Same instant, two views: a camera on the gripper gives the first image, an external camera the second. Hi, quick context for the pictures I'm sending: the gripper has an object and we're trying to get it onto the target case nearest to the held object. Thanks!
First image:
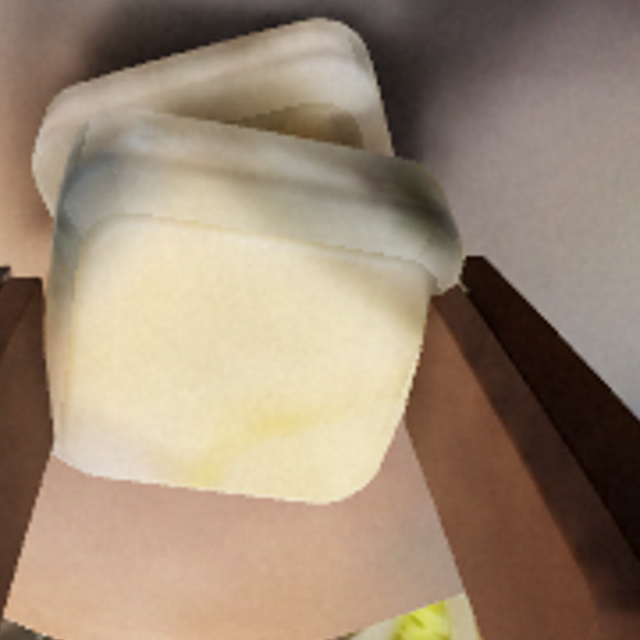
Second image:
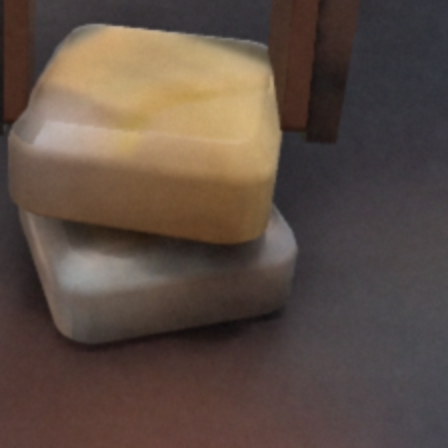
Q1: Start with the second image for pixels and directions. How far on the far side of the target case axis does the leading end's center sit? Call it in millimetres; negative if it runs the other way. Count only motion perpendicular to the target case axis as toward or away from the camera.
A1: -0.6
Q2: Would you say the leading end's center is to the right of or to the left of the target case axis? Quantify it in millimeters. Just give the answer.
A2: 0.2 mm left
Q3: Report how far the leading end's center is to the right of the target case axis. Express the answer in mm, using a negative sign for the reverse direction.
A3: -0.2
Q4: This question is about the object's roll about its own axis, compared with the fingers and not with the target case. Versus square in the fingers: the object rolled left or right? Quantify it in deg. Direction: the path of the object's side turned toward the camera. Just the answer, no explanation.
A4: 12° left
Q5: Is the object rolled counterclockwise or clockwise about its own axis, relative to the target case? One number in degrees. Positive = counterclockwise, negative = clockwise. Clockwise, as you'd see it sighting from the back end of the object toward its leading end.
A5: -27
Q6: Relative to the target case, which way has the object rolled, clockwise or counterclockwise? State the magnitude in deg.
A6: 27° clockwise
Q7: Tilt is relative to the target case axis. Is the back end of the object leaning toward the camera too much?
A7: No
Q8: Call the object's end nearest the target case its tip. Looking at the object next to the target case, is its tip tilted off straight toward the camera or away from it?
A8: Its tip is tilted off toward the camera.
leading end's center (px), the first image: [234, 285]
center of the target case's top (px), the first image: [236, 258]
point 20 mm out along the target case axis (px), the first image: [238, 406]
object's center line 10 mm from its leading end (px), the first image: [236, 353]
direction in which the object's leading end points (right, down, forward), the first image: [-0.04, -0.69, 0.72]
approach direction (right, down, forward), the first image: [-0.03, -0.72, 0.69]
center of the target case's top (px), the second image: [151, 181]
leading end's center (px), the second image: [151, 163]
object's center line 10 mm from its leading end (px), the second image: [155, 99]
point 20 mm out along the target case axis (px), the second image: [159, 54]
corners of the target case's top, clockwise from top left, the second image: [25, 137], [215, 111], [295, 231], [73, 265]
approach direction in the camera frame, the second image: [0.02, 0.79, 0.62]
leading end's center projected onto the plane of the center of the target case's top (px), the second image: [150, 183]
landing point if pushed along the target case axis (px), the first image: [234, 263]
